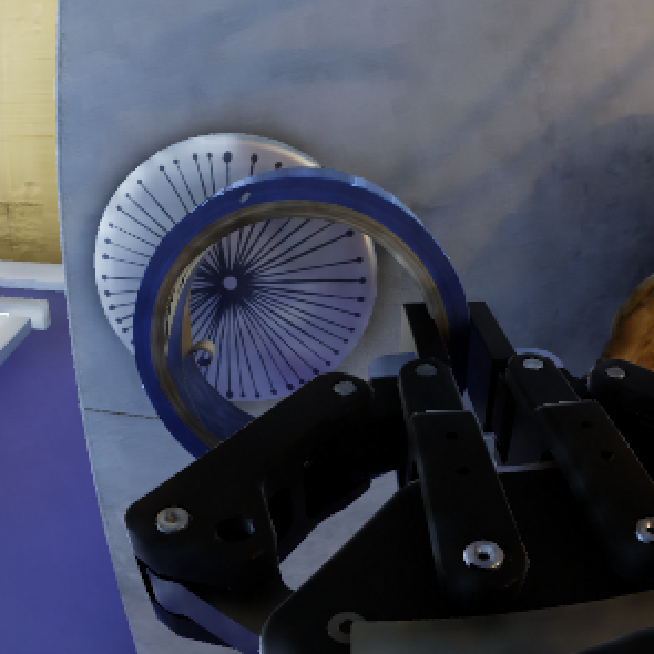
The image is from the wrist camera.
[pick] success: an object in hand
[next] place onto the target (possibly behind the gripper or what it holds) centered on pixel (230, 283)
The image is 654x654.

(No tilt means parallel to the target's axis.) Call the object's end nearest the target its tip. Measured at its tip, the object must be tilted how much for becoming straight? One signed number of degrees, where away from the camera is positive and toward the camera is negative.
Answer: -6°
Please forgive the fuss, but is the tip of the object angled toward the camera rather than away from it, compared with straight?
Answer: No
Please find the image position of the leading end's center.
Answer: (303, 322)
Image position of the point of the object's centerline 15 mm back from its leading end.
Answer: (301, 341)
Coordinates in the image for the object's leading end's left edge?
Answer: (154, 287)
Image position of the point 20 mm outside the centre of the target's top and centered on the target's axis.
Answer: (222, 307)
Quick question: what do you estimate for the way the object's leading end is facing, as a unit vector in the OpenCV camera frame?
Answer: [0.00, -0.24, 0.97]
